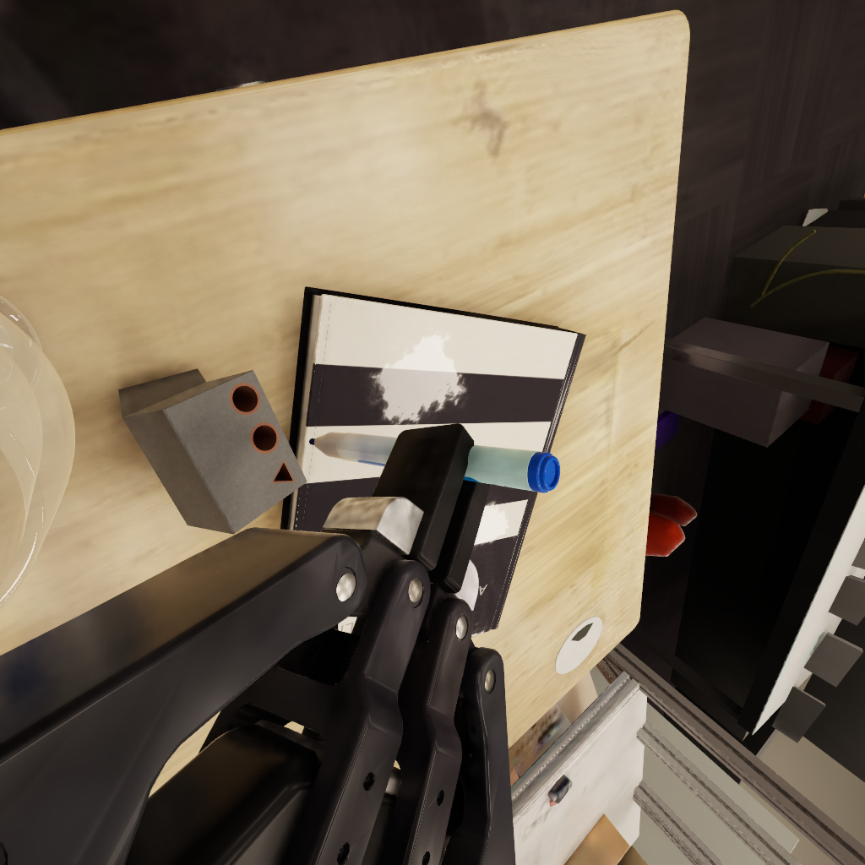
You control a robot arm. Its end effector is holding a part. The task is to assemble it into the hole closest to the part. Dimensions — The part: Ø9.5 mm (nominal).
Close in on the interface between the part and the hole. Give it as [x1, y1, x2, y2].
[210, 380, 400, 570]
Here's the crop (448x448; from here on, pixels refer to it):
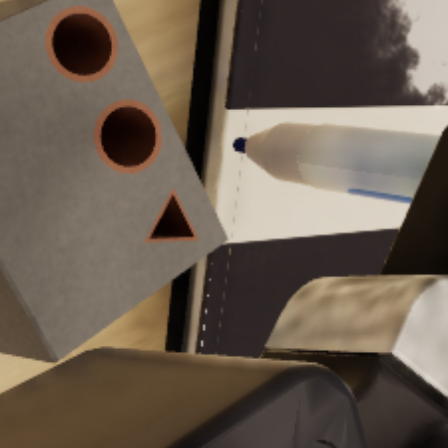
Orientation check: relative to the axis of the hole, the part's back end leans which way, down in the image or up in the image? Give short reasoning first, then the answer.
Leading end at [236, 144]
30 mm back along its center line: [359, 160]
If it were straight, that would be at [365, 137]
The difference has a component of 23.2 px down in the image
At about 7.19 px/mm, that's 23.2 / 7.19 = 3.2 mm
Its back end leans asin(3.2 / 30) = 6° that way, so its leading end points up in the image
So: down
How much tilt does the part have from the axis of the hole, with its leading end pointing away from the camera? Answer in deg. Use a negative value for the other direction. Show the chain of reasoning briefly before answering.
Leading end at [236, 144]
30 mm back along its center line: [359, 160]
If it were straight, that would be at [365, 137]
The difference has a component of 6.0 px towards the camera
At about 5.44 px/mm, that's 6.0 / 5.44 = 1.1 mm
Its back end leans asin(1.1 / 30) = 2° that way, so its leading end points away from the camera
So: 2
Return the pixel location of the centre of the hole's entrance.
[128, 136]
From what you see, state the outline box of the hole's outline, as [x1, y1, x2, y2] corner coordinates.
[100, 106, 156, 166]
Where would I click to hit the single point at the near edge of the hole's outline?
[100, 138]
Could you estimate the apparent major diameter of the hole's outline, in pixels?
61
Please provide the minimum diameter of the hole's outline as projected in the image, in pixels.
55
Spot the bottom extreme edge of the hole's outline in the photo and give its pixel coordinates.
[131, 166]
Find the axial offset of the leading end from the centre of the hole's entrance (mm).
31.6
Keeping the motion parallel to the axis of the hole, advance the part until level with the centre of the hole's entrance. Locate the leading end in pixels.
[129, 150]
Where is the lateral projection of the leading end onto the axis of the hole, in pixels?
[236, 128]
